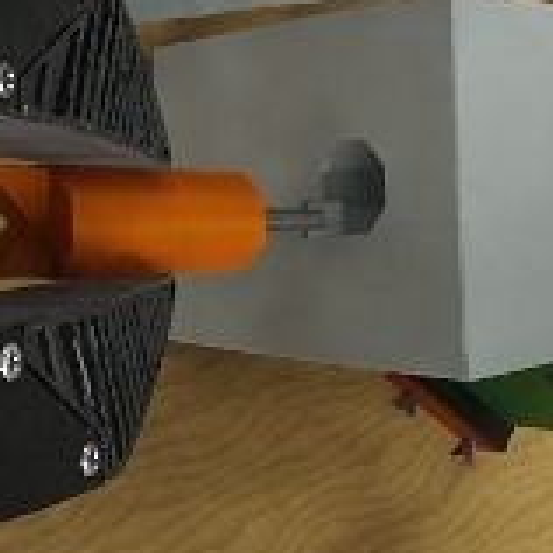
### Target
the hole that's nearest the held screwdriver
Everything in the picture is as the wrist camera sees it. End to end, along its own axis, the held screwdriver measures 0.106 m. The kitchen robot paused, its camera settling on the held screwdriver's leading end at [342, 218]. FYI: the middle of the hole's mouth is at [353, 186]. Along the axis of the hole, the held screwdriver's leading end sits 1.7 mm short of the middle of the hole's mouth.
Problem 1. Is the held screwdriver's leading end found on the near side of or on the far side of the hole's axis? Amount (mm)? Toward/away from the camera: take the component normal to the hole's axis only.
far side, 2 mm
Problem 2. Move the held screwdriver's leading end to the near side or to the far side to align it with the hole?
near side
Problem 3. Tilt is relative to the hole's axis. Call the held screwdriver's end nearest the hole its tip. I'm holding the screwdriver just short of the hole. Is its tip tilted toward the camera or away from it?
Away from the camera.
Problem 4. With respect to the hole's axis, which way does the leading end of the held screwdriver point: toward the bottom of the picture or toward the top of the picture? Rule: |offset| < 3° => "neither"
neither
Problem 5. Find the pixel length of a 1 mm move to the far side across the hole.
3.0
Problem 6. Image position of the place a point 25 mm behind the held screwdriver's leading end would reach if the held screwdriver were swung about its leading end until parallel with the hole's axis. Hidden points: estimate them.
[252, 223]
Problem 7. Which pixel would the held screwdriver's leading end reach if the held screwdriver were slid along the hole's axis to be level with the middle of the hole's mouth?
[347, 218]
